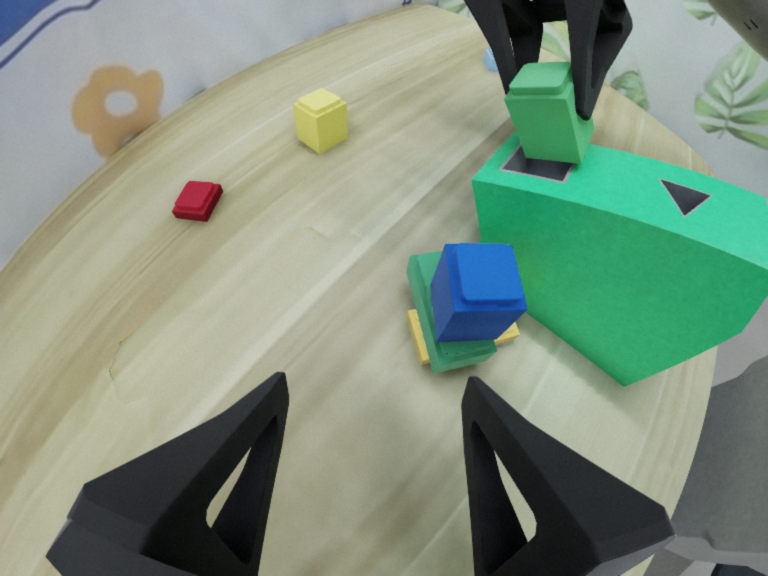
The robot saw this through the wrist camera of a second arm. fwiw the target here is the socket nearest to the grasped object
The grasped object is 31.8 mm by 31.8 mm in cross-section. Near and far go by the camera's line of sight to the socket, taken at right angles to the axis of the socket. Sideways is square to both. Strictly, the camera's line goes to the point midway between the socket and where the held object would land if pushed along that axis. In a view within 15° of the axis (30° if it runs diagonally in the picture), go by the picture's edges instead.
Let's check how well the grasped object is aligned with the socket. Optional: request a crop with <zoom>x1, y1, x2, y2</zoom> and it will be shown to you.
<zoom>480, 30, 670, 220</zoom>
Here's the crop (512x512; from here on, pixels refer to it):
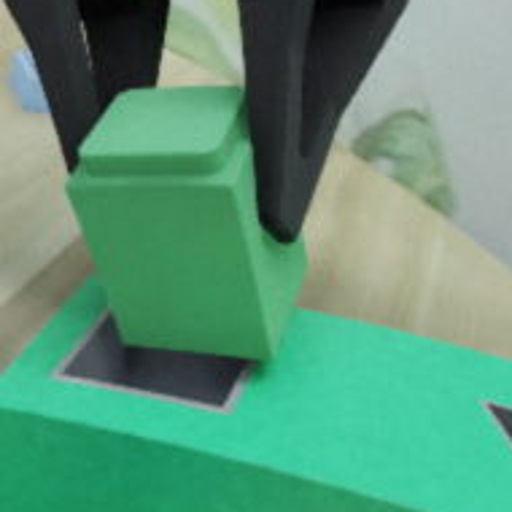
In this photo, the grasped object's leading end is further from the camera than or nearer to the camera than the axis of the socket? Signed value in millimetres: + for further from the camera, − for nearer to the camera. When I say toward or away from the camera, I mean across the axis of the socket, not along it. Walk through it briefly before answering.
Leading end at [219, 305], socket at [167, 348]
Gap along the axis ≈ 5.0 mm
Pushed straight in, it lands at [219, 327]
Its miss has a component of 22.9 px further from the camera
Scale that way ≈ 2.4 px/mm
Offset = 22.9 / 2.4 = 9.5 mm
=> 9.5
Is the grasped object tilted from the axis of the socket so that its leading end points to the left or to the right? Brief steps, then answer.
Leading end at [219, 305]
30 mm back along its center line: [183, 178]
If it were straight, that would be at [211, 166]
The difference has a component of 29.7 px to the left
At about 5.3 px/mm, that's 29.7 / 5.3 = 5.6 mm
Its rear end leans asin(5.6 / 30) = 11° that way, so its leading end points to the right
=> Right
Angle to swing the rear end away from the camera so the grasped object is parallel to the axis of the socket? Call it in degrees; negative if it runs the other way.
9
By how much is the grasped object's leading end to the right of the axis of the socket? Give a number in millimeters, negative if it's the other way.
11.0
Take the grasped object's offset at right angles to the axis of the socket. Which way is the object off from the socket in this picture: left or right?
right
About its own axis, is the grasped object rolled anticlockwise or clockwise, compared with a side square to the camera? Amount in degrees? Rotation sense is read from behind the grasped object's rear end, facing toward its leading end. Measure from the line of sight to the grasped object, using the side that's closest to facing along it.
Clockwise, 25°
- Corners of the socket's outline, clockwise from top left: [119, 301], [265, 326], [222, 407], [60, 374]
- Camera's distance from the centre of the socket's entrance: 19.4 cm
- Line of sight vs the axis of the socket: 60°
